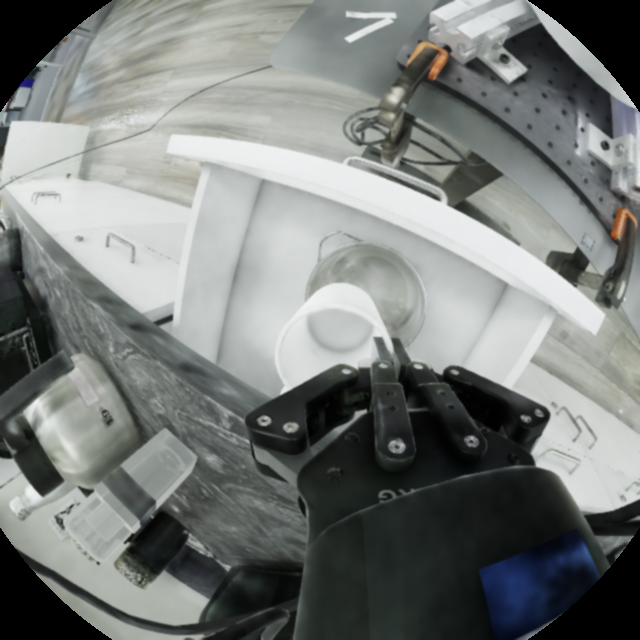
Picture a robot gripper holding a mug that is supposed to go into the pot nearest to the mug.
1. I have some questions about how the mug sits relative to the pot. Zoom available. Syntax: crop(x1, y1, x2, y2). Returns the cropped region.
crop(240, 150, 510, 420)
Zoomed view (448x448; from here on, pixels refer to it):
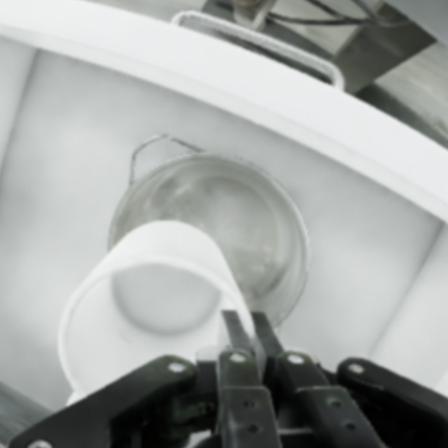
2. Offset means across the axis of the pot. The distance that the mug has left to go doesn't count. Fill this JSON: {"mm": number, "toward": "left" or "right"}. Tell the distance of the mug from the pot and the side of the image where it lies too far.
{"mm": 16.3, "toward": "left"}
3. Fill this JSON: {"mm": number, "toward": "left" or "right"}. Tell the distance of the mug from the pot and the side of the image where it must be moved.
{"mm": 16.3, "toward": "right"}
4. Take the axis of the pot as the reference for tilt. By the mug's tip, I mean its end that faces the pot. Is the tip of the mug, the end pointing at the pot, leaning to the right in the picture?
No
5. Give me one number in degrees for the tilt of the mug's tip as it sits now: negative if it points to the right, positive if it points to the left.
+10°
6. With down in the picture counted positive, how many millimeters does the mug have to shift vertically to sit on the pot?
-6.8 mm
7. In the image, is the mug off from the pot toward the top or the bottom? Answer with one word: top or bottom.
bottom
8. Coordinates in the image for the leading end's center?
(167, 280)
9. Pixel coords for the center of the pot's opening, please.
(205, 257)
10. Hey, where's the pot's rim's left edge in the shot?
(113, 249)
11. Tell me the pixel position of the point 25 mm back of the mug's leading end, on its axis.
(164, 296)
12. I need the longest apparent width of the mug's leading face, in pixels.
121
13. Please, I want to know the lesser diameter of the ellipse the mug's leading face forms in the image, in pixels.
114
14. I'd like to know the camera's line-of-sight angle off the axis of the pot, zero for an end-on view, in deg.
16
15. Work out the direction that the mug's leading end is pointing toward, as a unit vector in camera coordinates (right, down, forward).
[0.12, -0.32, 0.94]
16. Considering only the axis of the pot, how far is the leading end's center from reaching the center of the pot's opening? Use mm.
Hard to tell from this far: roughly 9 to 36 mm. A closer look would settle it.
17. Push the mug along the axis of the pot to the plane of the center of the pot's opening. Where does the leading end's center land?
(177, 266)
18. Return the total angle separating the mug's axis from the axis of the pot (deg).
10
